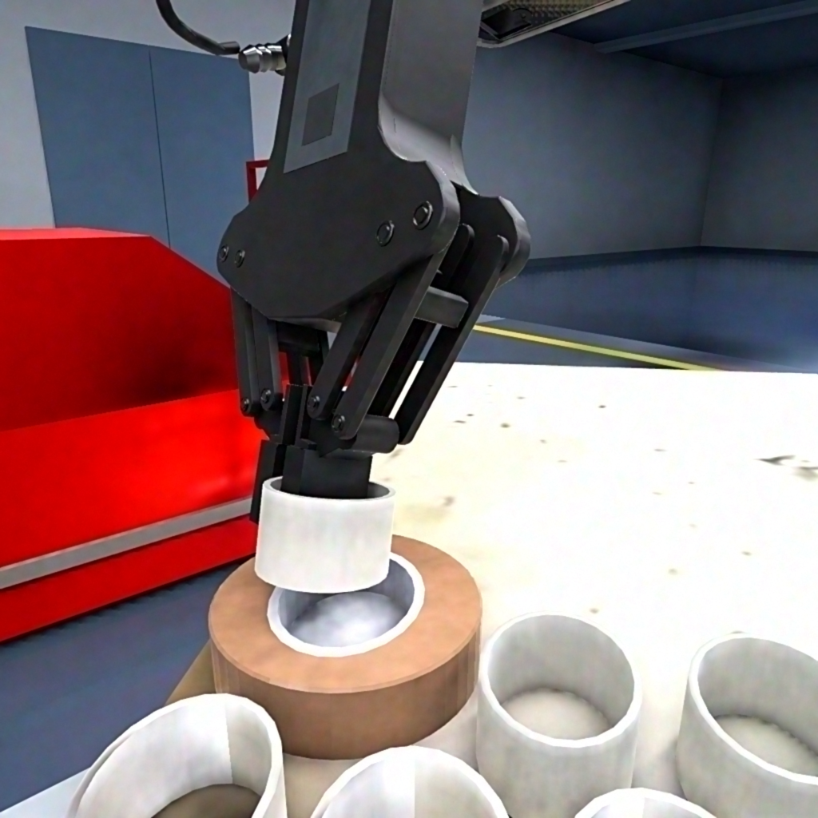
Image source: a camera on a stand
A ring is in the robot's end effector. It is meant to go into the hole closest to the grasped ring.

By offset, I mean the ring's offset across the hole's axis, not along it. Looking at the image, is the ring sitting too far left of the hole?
Yes
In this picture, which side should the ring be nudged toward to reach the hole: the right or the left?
It should be nudged toward the right.
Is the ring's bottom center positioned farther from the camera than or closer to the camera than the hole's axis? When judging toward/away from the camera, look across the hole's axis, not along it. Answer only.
farther
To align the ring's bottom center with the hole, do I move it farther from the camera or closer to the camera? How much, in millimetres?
closer, 2.5 mm
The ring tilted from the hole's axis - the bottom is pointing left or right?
left
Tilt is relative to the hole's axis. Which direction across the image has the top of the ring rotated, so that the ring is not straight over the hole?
Right
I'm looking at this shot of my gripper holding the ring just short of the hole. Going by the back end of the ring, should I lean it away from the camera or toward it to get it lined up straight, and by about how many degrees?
Toward the camera, 15°
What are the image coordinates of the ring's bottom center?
(323, 568)
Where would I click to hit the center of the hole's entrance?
(347, 594)
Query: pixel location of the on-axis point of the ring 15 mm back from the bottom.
(330, 499)
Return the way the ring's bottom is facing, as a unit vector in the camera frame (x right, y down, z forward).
[-0.10, 0.99, 0.03]
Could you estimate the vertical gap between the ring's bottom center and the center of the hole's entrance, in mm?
5.1 mm
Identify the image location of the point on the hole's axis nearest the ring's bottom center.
(347, 573)
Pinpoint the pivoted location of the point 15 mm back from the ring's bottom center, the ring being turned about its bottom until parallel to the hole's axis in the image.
(320, 505)
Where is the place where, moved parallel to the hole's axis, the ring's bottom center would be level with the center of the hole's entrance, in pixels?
(323, 589)
